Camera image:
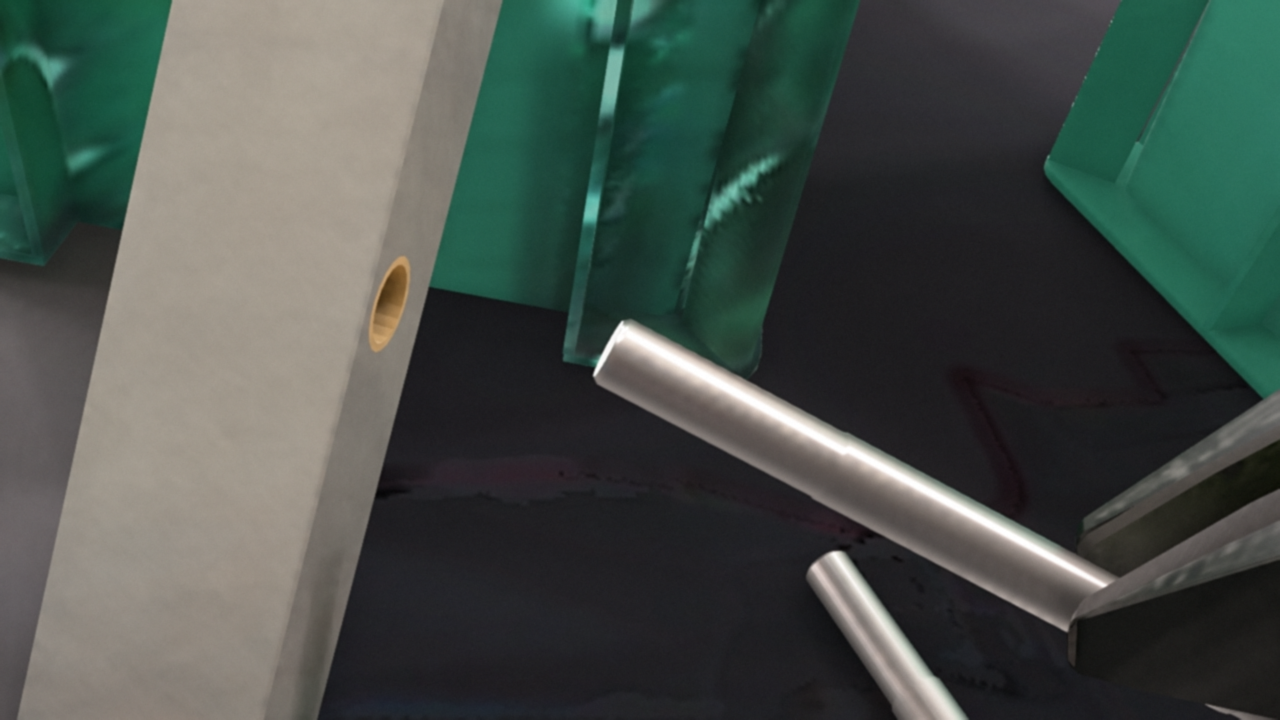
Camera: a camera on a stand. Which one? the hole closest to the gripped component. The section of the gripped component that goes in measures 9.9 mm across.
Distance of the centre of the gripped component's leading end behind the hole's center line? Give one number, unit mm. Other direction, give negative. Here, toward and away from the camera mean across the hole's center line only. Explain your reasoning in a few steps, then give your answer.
Leading end at (607, 348), hole at (390, 304)
Gap along the axis ≈ 30.9 mm
Pushed straight in, it lands at (395, 283)
Its miss has a component of 1.1 px toward the viewer
Scale that way ≈ 2.18 px/mm
Offset = 1.1 / 2.18 = 0.5 mm
Answer: -0.5
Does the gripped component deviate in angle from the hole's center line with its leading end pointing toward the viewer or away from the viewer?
toward
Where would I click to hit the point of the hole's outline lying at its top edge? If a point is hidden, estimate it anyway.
(402, 264)
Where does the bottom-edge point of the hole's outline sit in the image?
(378, 343)
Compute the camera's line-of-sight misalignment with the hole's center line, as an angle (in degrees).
73
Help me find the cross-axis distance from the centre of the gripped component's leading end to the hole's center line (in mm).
2.9
